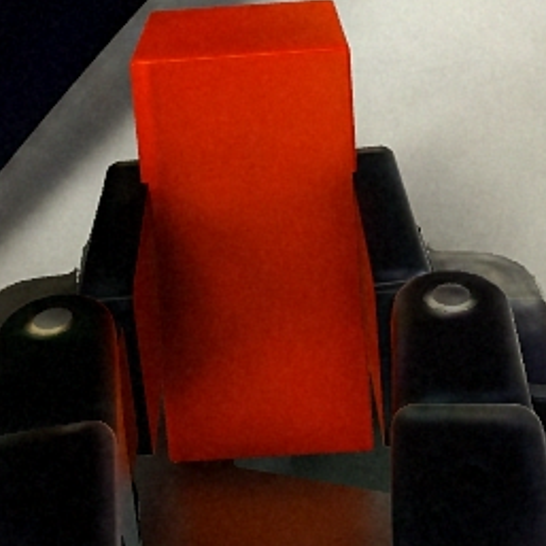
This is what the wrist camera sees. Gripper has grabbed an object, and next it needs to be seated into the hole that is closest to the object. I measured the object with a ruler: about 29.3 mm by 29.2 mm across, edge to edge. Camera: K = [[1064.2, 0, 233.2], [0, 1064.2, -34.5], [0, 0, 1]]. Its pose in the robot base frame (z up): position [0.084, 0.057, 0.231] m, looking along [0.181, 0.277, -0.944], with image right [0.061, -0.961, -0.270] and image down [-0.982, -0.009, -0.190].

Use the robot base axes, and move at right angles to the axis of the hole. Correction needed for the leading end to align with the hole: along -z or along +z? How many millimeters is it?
-z, 1.0 mm

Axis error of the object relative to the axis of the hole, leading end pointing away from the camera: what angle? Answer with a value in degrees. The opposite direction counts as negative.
-4

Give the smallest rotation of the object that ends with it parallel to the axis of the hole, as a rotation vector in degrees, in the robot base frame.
[1, -4, -2]

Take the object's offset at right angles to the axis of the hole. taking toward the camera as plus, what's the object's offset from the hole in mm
-2.0 mm

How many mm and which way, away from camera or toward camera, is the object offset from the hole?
2.0 mm away from the camera.

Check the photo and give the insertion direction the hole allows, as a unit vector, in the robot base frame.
[-0.90, 0.00, -0.45]

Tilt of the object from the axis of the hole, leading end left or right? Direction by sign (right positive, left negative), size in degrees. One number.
1

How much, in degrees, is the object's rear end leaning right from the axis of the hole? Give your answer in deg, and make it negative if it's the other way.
-1

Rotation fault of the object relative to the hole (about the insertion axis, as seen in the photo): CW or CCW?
CCW

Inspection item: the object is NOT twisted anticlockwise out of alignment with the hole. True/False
False
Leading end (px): [269, 398]
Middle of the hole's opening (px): [355, 413]
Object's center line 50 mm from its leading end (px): [245, 88]
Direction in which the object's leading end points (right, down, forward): [0.08, 0.98, 0.19]
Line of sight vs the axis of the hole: 52°
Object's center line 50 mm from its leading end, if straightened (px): [250, 97]
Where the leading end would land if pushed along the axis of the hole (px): [270, 407]
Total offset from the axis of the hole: 13.1 mm
